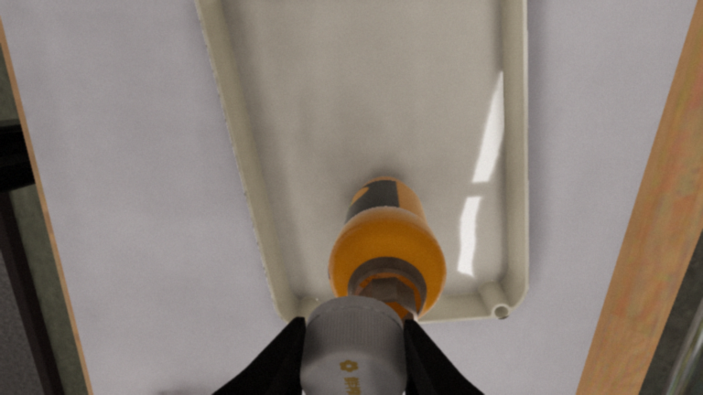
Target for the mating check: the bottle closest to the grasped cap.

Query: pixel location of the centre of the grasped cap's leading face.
[354, 329]

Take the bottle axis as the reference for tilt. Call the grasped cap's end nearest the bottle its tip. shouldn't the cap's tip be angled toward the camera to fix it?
no

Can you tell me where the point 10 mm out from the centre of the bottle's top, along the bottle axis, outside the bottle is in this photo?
[387, 343]

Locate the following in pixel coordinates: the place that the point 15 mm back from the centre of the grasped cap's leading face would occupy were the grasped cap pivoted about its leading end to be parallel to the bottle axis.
[350, 364]

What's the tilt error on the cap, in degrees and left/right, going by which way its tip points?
3° left

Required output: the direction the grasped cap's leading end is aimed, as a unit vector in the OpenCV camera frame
[0.03, -0.52, 0.86]

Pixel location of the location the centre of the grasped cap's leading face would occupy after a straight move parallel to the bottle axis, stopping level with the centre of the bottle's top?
[359, 288]

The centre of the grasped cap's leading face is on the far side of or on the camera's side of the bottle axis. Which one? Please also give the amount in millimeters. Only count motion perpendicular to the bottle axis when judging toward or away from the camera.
camera's side, 16.5 mm

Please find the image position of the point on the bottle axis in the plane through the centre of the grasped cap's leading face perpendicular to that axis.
[388, 372]

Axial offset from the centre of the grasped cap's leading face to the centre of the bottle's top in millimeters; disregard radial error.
24.0 mm

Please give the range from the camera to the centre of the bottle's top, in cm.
15.1 cm
